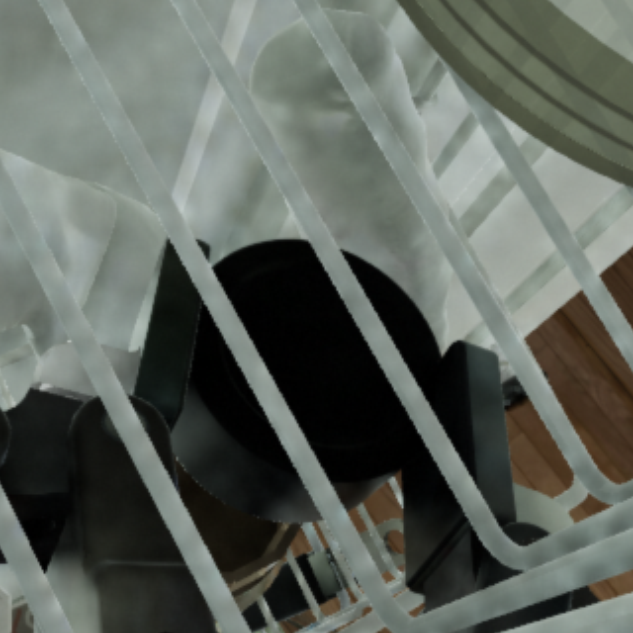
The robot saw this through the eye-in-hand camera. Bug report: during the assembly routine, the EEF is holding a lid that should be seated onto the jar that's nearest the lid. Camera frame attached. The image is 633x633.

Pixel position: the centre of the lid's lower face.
(280, 403)
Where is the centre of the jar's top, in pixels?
(209, 479)
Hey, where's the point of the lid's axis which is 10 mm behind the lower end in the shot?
(300, 376)
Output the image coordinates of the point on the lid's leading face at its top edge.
(276, 295)
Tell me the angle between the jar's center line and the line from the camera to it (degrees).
21
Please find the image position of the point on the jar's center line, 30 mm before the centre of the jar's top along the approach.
(246, 423)
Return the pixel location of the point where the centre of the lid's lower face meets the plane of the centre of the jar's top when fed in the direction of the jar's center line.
(254, 439)
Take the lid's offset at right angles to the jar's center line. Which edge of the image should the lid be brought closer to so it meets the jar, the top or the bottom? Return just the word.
bottom
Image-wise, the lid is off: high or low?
High
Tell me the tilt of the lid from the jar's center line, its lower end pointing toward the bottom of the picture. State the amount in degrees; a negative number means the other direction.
+6
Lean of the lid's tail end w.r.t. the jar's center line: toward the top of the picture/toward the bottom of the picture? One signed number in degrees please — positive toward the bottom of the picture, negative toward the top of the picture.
-6
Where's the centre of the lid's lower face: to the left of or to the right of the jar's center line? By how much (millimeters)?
8.5 mm right
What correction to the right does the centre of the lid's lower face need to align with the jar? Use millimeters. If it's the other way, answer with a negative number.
-8.5
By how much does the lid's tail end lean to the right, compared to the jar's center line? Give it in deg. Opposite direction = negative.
+5
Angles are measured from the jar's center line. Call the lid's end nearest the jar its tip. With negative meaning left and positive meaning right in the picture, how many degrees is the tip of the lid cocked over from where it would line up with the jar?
-5°
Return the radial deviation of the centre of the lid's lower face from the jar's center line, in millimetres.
12.2
